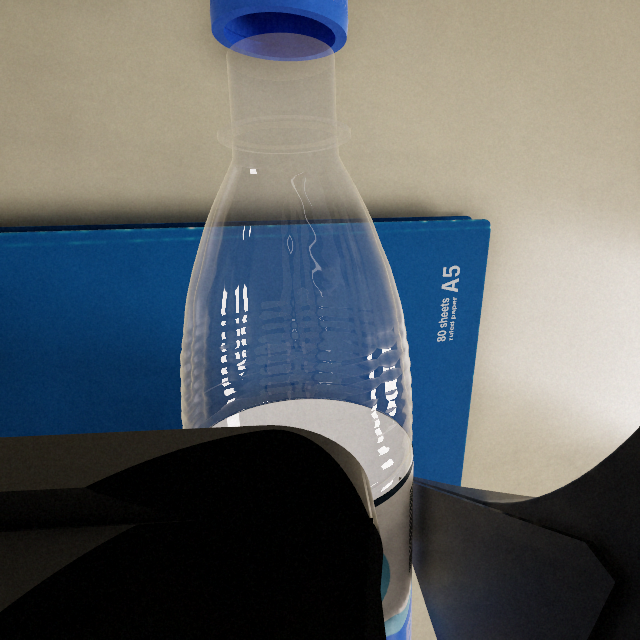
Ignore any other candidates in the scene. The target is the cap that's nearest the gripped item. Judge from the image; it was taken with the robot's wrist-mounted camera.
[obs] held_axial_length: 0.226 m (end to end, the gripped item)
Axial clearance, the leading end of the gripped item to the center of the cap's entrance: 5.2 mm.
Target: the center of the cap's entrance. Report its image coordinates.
[280, 37]

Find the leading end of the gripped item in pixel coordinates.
[281, 59]

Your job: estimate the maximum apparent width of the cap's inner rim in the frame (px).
112 px

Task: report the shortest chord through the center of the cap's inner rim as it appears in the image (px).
45 px

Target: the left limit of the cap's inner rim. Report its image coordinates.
[223, 34]

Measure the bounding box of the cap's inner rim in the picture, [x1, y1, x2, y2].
[223, 11, 335, 57]

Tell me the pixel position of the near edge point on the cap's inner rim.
[280, 12]

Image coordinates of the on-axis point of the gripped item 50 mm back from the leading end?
[292, 273]

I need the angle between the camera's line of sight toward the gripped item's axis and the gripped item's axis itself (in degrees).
68°

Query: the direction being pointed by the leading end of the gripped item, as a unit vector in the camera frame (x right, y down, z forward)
[-0.04, -0.98, -0.21]

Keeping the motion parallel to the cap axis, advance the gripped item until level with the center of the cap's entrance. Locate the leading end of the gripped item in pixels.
[281, 34]

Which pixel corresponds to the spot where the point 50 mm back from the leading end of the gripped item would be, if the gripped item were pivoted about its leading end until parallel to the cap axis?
[282, 272]

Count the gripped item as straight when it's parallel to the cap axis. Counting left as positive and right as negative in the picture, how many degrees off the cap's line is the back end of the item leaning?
-3°

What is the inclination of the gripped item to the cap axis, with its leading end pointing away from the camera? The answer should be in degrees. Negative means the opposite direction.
5

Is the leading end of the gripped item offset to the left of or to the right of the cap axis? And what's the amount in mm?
Right, 0.2 mm

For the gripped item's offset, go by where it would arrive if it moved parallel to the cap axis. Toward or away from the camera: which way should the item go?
Away from the camera

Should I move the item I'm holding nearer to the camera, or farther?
I should move it farther.

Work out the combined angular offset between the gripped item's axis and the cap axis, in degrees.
6°

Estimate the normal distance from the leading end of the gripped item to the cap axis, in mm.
2.1 mm
